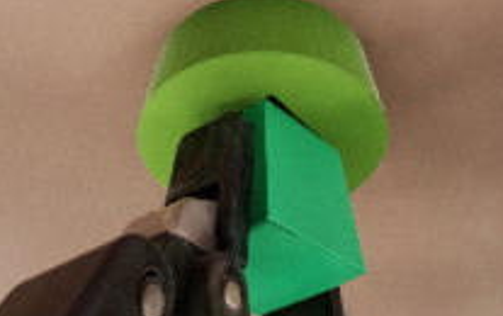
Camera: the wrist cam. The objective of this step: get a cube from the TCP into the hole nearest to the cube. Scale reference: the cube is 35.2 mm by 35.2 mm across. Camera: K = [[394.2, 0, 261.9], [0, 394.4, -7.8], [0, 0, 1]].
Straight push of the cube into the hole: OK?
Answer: Not yet. Roll the cube 5 deg clockwise, as seen from its back end. Move the cube 1.7 mm away from the camera. Then slide it straight in.

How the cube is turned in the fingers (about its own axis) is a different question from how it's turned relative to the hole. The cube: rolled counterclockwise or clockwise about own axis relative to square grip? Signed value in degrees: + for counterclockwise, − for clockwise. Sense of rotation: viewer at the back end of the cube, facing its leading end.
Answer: 7

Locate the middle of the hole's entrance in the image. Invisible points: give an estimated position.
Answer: [262, 149]

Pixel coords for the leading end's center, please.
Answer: [263, 153]

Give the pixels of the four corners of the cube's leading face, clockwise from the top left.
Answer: [185, 154], [263, 96], [339, 151], [262, 199]

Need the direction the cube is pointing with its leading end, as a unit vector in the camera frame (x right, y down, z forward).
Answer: [-0.03, -0.51, 0.86]

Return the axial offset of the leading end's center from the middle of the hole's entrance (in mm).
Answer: 2.6 mm

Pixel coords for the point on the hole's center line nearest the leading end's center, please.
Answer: [262, 156]

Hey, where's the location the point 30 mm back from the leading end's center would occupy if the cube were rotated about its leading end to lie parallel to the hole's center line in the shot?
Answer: [263, 254]

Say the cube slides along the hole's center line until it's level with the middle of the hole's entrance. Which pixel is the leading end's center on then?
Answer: [263, 146]
